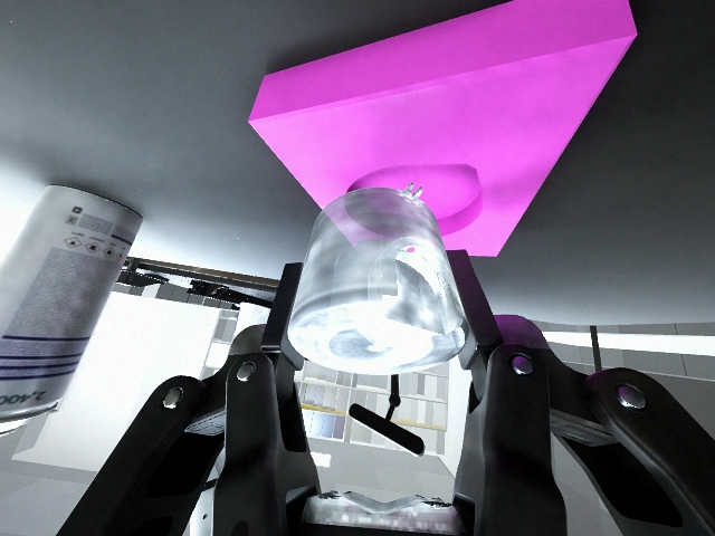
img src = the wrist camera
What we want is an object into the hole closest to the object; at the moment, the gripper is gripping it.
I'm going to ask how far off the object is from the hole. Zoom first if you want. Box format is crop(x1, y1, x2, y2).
crop(230, 90, 590, 450)
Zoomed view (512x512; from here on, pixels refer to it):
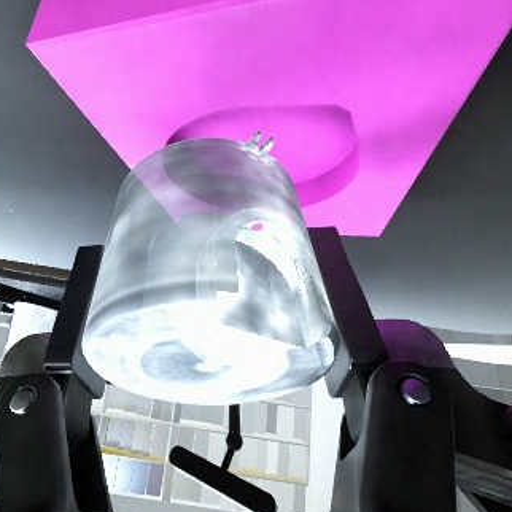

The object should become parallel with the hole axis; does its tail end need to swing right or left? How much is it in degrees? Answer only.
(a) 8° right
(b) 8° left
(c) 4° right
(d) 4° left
b

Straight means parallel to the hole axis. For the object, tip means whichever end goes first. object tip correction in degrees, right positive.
8

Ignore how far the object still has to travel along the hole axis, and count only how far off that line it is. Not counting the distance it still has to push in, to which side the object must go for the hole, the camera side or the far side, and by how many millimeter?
To the camera side, 4.4 mm.

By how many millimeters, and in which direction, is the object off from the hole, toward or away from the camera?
4.4 mm away from the camera

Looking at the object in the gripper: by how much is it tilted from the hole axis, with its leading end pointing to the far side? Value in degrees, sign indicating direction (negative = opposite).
25

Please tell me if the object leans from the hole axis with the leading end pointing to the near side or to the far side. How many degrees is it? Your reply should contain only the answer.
25° to the far side
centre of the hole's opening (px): (258, 169)
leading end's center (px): (208, 214)
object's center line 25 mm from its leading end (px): (210, 275)
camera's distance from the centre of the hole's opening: 11.2 cm
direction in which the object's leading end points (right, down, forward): [0.03, -0.75, 0.66]
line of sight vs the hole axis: 59°
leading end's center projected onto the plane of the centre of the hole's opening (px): (214, 173)
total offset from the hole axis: 15.1 mm
